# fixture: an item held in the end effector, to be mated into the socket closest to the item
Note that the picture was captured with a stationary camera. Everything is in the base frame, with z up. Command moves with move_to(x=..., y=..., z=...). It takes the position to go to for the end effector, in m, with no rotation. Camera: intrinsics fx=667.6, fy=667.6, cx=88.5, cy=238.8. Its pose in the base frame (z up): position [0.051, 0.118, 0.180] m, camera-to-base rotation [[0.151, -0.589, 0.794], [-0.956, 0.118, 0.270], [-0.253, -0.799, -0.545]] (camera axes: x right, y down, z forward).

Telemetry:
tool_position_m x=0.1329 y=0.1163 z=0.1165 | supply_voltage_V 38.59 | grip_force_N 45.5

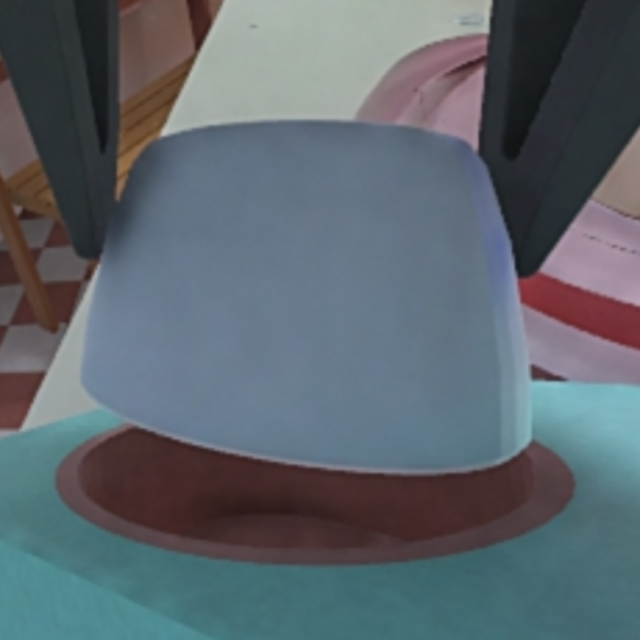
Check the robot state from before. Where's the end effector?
x=0.1329 y=0.1163 z=0.1165
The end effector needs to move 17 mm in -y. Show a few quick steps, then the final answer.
Now at x=0.1329 y=0.1163 z=0.1165
Move by x=0.0000 y=-0.0170 z=0.0000
x: 0.1329 + 0.0000 = 0.1329
y: 0.1163 - 0.0170 = 0.0993
z: 0.1165 + 0.0000 = 0.1165
Answer: move_to(x=0.1329, y=0.0993, z=0.1165)
